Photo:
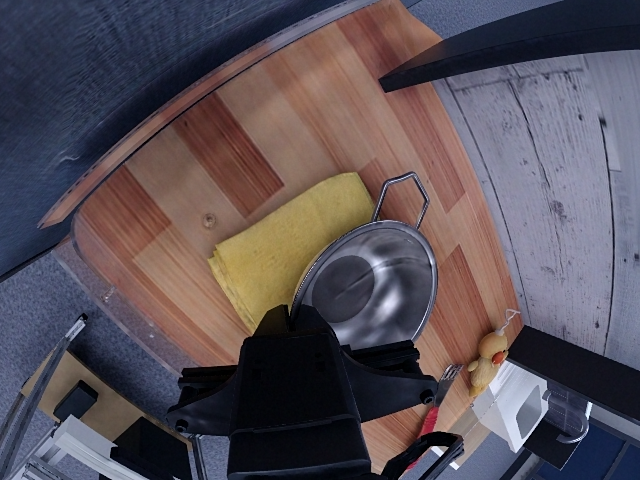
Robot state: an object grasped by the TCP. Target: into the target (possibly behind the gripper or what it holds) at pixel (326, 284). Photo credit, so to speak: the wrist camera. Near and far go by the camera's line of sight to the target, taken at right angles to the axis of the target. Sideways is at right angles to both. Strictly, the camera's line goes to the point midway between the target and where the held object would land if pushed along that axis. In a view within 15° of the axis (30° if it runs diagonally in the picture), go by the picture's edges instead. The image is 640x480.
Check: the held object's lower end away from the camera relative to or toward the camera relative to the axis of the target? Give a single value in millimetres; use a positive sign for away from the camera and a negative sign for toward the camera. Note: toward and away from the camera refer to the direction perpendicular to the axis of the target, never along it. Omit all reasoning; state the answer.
9.5
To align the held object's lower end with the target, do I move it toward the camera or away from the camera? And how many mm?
Toward, 9.5 mm
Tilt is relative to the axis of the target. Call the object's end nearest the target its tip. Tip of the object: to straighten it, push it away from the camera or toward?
Away
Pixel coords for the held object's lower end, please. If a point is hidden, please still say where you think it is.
(344, 290)
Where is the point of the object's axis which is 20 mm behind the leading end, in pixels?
(362, 304)
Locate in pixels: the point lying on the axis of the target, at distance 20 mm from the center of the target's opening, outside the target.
(341, 295)
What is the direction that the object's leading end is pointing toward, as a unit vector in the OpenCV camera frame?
[-0.46, -0.27, 0.84]
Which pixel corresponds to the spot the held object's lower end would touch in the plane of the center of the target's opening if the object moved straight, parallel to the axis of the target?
(339, 287)
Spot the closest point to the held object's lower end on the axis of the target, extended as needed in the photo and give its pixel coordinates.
(330, 287)
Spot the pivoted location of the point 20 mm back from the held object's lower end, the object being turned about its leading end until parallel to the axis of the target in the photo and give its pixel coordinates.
(361, 300)
